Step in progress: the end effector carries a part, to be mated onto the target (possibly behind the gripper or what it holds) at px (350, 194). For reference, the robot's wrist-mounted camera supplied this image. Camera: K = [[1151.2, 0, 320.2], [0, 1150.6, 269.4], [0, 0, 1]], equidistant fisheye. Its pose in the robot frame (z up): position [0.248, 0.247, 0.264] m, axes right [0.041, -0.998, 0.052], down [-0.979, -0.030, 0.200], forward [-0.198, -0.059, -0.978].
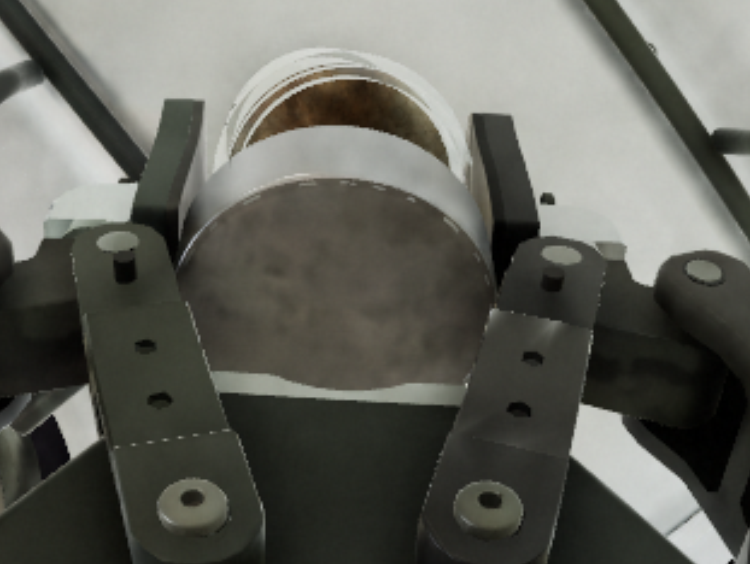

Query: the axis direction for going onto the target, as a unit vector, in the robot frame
[0.00, 0.00, -1.00]
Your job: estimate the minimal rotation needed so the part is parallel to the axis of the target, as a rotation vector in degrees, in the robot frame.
[3, 23, 0]
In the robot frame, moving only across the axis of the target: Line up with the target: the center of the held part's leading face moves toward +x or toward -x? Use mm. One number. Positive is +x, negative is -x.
8
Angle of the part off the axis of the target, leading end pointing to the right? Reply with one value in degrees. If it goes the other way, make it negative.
4
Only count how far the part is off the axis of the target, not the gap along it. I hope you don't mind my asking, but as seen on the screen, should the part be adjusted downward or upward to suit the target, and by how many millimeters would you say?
Upward, 8 mm
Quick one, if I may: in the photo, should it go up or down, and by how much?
Up, 8 mm
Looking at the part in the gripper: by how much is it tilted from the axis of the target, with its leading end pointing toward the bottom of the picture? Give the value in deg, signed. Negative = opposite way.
-23
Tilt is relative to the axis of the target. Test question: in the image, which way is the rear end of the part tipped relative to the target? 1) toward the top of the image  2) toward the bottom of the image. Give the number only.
2
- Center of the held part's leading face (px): (334, 261)
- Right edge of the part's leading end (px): (488, 265)
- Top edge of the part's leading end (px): (333, 122)
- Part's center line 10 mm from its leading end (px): (333, 302)
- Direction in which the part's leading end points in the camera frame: [0.02, -0.57, 0.82]
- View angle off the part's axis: 34°
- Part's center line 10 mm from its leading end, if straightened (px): (338, 275)
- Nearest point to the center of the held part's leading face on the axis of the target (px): (357, 204)
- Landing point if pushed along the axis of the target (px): (329, 246)
